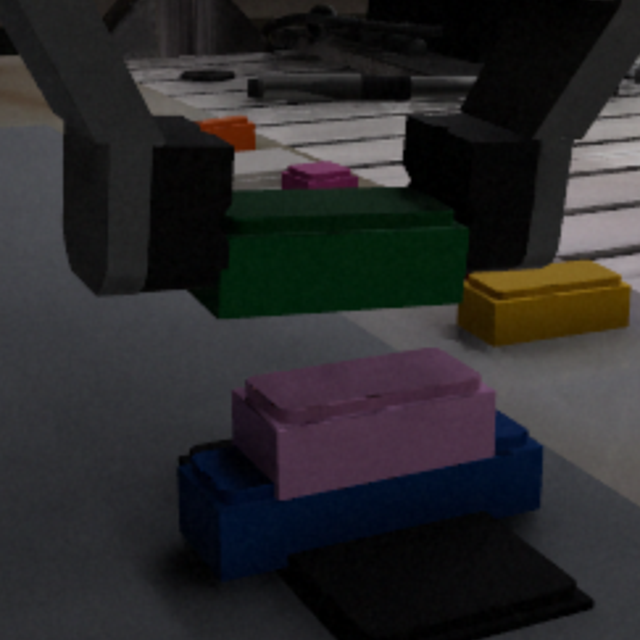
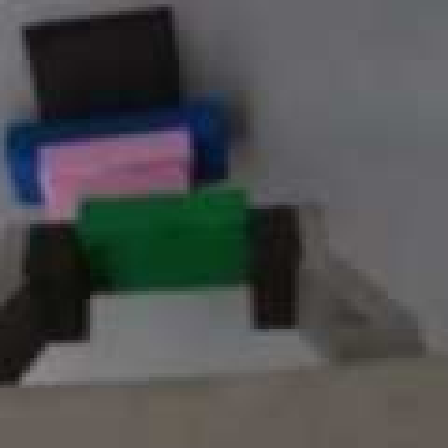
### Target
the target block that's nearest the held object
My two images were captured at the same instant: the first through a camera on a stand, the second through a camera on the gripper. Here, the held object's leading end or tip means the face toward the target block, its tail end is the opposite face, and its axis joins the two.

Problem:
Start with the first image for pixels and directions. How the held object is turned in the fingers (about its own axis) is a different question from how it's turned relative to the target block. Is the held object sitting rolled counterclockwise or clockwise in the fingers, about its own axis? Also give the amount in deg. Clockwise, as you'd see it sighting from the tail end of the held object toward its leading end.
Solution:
Clockwise, 2 degrees
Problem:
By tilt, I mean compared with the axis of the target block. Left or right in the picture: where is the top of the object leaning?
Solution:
Right
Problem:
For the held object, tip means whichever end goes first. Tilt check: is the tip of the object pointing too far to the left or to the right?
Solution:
left
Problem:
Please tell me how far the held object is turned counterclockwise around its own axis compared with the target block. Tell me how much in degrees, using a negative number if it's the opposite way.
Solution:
-2
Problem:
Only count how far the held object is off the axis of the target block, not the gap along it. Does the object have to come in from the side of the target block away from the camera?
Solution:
No
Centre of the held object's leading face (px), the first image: x=319, y=292
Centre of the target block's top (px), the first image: x=364, y=376
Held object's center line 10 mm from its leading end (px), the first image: x=325, y=213
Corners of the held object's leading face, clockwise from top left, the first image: x=176, y=280, x=406, y=268, x=463, y=303, x=217, y=319
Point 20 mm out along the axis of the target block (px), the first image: x=365, y=230
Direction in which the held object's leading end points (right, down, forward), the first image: [-0.08, 0.94, 0.32]
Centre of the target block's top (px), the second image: x=120, y=201
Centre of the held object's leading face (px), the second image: x=164, y=225
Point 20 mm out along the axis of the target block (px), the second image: x=124, y=269
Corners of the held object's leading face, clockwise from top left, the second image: x=78, y=198, x=246, y=189, x=247, y=250, x=87, y=258
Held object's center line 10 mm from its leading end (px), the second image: x=165, y=261
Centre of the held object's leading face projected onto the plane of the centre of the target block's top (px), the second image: x=159, y=178
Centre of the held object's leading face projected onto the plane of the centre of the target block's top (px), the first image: x=320, y=398
